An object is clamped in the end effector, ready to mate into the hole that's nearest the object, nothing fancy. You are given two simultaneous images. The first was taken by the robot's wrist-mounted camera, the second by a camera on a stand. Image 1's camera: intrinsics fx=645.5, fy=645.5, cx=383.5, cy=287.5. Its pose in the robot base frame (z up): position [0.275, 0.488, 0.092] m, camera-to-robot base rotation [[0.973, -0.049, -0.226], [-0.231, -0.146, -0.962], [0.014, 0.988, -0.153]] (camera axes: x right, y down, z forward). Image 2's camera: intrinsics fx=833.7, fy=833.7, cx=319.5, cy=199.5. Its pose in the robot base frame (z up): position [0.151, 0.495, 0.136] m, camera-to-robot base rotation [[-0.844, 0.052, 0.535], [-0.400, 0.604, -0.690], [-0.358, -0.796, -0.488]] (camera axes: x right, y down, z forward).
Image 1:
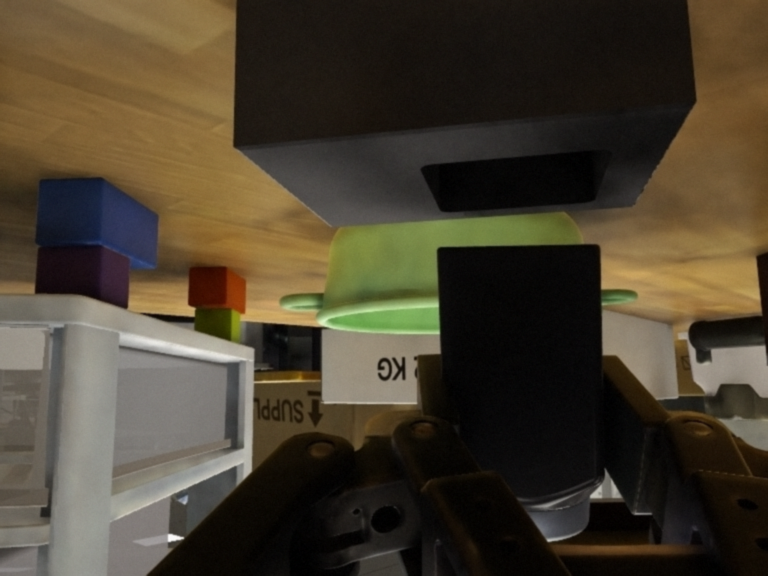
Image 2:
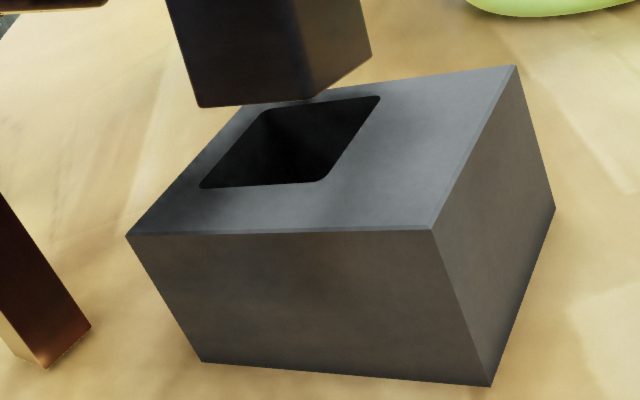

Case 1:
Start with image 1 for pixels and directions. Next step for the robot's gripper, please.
Tilt the object's tail end 2° right and 12° closer to the camera, pivoting on its leading end. Move the object 8.8 mm closer to the camera. Then guide it straight in.
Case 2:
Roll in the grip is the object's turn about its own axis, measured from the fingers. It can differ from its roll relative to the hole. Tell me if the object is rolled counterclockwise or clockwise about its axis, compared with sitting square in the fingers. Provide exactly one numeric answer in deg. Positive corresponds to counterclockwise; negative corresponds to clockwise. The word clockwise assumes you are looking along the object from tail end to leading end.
11
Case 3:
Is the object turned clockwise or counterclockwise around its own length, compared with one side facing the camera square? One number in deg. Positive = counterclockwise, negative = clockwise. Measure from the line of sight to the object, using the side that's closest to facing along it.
0
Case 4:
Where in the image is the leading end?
(517, 245)
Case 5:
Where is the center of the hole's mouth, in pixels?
(514, 185)
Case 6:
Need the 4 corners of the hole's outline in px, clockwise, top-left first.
(418, 165), (614, 148), (594, 202), (441, 213)
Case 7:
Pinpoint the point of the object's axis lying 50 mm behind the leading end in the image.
(518, 447)
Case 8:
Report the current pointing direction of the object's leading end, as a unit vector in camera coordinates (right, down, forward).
[-0.02, -1.00, -0.06]
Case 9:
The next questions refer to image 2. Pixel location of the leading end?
(287, 82)
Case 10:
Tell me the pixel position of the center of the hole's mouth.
(290, 141)
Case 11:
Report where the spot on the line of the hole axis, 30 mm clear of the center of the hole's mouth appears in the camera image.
(243, 38)
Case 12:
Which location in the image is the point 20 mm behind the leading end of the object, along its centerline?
(268, 6)
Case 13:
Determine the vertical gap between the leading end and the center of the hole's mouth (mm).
12.4 mm
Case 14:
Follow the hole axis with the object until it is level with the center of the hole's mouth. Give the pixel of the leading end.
(305, 123)
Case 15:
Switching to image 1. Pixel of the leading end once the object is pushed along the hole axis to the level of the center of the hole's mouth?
(514, 196)
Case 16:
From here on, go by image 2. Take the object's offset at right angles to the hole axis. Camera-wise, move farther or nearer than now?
Nearer
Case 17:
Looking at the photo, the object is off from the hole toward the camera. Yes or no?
No
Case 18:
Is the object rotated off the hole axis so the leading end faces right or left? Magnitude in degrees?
left, 9°
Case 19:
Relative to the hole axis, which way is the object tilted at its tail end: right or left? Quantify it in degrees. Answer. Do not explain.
right, 9°
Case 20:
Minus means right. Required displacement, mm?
5.5 mm
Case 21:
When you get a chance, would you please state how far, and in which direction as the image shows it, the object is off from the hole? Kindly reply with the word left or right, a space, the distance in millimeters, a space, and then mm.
right 5.5 mm
